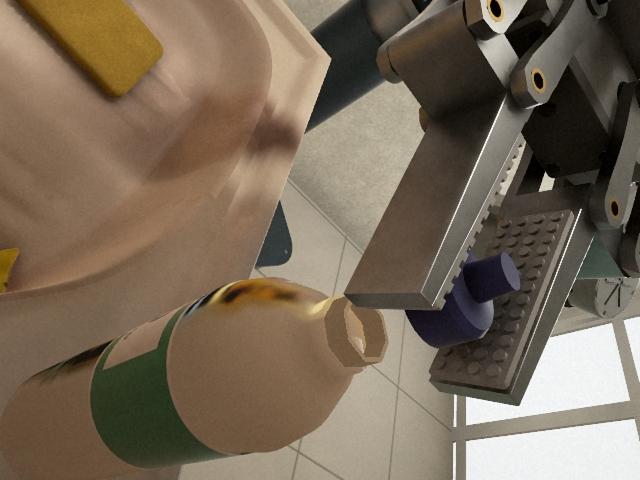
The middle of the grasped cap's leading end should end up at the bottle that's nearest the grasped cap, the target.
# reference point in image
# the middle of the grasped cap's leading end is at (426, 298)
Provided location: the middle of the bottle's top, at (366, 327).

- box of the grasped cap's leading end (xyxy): [397, 251, 453, 348]
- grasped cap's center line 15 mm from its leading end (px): (482, 280)
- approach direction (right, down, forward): [-0.74, 0.35, 0.58]
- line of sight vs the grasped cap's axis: 63°
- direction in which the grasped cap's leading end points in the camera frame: [-0.73, 0.35, 0.59]
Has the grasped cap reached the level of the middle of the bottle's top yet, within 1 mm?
no
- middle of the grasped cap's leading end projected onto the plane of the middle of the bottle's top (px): (365, 318)
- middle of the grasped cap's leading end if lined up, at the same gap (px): (429, 307)
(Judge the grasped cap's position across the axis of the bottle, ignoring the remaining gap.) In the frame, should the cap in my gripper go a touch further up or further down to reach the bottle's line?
down
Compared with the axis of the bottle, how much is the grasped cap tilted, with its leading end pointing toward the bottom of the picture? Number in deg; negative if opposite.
0
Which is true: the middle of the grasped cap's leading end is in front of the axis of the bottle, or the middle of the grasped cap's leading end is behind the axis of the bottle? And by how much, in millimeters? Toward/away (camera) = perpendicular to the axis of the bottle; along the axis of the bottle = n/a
0.3 mm behind
